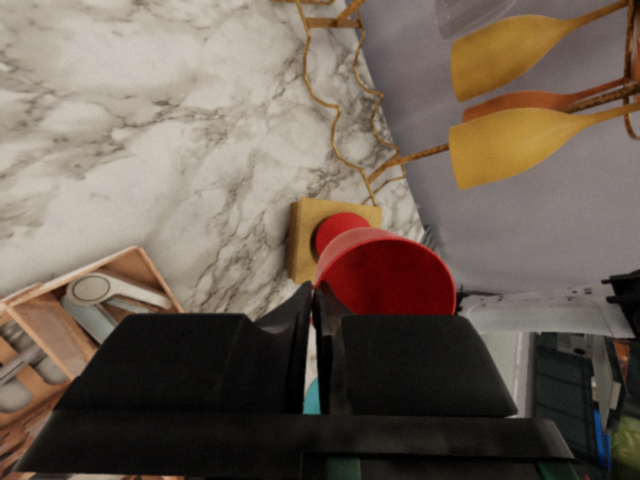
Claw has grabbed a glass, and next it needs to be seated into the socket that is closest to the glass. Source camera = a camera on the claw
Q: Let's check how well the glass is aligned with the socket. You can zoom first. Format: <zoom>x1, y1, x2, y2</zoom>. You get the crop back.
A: <zoom>300, 90, 560, 350</zoom>
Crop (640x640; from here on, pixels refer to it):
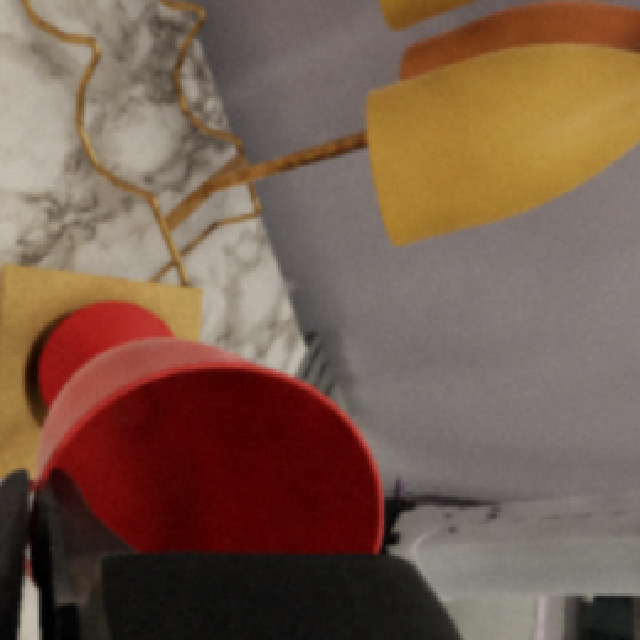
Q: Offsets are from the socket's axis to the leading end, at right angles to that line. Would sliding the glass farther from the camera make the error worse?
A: Yes
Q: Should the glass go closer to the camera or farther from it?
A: Closer
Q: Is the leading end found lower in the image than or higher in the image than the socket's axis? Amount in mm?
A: 4.1 mm higher
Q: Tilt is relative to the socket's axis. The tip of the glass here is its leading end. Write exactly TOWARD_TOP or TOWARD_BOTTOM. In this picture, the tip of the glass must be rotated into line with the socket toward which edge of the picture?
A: TOWARD_BOTTOM
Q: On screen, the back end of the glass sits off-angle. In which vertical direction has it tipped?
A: Down
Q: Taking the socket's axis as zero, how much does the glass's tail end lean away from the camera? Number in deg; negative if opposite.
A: -11
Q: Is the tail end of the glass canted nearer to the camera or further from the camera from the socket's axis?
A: Nearer
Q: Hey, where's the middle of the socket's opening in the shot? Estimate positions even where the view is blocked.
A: (96, 380)
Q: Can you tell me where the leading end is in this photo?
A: (110, 373)
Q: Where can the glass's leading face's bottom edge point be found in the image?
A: (104, 441)
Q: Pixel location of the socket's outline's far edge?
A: (165, 384)
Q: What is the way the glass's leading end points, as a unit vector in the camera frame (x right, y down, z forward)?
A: [-0.03, -0.23, 0.97]
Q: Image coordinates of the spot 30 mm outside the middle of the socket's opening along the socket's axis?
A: (115, 381)
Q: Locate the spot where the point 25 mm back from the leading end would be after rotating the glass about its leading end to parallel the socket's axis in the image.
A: (128, 374)
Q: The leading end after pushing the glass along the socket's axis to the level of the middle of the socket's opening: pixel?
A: (103, 373)
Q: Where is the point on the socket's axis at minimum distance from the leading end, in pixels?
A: (103, 380)
